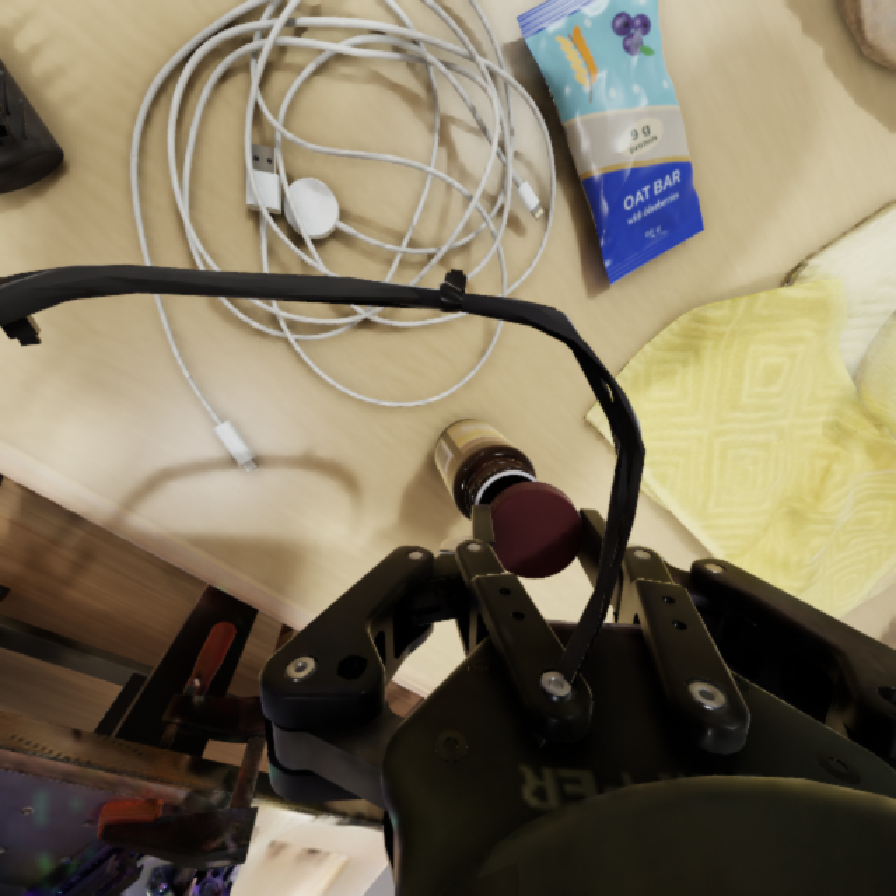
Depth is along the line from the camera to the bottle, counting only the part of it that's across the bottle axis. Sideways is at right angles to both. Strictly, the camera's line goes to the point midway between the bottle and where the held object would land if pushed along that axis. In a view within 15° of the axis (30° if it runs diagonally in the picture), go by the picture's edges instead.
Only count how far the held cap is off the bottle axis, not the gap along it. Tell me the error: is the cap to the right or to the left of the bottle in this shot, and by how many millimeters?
To the right, 1.6 millimeters

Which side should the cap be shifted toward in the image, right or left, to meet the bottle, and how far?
Left, 1.6 mm

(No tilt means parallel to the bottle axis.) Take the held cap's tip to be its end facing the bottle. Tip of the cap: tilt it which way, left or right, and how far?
8° to the left

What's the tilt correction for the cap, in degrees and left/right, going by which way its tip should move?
8° left

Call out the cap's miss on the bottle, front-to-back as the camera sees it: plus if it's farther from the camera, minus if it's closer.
+3.5 mm

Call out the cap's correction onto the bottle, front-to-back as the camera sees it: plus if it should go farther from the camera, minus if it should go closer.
-3.5 mm

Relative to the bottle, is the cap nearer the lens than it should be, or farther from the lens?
Farther

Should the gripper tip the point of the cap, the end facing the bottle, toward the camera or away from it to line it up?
Toward the camera

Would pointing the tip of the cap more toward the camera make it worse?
No
